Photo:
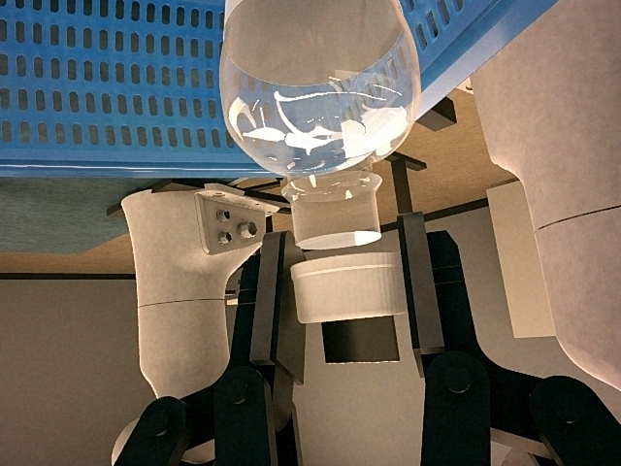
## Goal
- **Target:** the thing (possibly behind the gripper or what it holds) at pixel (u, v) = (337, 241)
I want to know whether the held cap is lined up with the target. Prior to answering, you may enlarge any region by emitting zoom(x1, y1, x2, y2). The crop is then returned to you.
zoom(230, 160, 450, 380)
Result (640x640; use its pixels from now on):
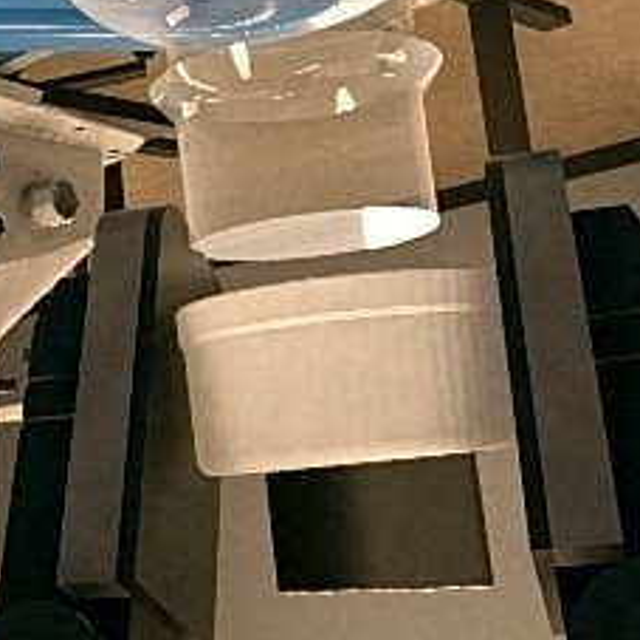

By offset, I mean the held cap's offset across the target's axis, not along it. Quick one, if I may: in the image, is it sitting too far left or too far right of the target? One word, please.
right

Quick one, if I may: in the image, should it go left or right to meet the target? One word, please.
left

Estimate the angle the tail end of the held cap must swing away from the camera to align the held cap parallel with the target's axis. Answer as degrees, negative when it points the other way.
-0.1

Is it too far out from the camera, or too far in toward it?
Too far in toward the camera, 8 mm.
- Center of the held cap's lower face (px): (339, 297)
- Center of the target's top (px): (313, 236)
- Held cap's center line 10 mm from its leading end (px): (351, 406)
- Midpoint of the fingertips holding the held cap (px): (344, 286)
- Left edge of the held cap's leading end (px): (176, 315)
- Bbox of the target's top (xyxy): [190, 209, 437, 260]
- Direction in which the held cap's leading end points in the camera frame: [-0.10, -0.98, 0.19]
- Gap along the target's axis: 7 mm
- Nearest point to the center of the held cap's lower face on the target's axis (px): (322, 309)
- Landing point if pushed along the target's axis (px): (329, 220)
